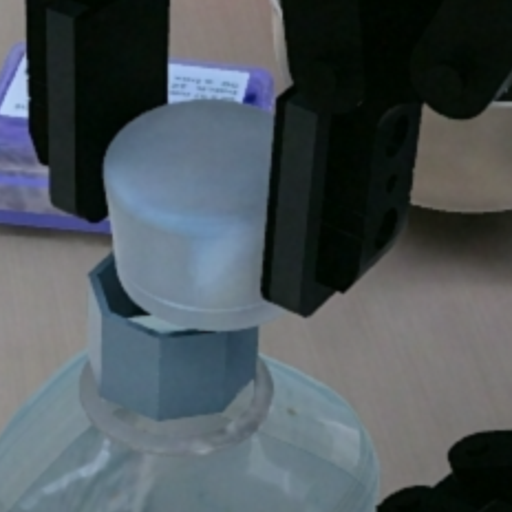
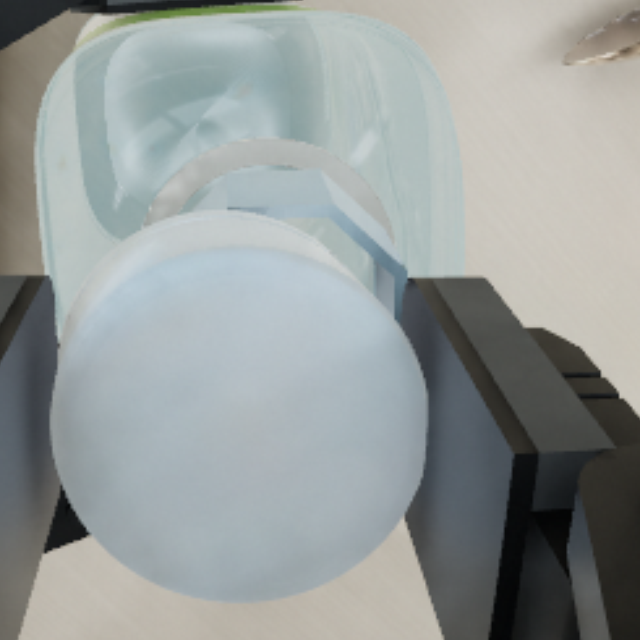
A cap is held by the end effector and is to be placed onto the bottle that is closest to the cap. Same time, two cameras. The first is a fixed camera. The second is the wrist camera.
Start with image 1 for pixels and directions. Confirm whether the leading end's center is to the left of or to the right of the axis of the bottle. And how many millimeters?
right, 6.7 mm

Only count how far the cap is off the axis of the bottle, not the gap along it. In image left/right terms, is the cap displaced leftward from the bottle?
No

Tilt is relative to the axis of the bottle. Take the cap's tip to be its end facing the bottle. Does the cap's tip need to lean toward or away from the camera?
It needs to lean toward the camera.

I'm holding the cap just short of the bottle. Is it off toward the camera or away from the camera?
It's off toward the camera.

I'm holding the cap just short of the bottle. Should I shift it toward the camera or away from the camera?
I should shift it away from the camera.

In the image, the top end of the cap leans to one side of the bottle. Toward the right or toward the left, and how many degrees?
Toward the left, 3°
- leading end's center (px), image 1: (219, 260)
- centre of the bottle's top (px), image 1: (175, 283)
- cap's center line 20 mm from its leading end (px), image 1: (217, 161)
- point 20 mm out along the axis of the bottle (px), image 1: (179, 181)
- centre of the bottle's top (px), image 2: (283, 327)
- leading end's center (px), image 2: (220, 370)
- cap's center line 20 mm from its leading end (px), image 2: (220, 443)
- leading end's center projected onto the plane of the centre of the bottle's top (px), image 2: (221, 348)
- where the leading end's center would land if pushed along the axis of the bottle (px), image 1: (217, 291)

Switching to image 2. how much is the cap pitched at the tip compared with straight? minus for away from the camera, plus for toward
-5°

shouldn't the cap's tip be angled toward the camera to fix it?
yes
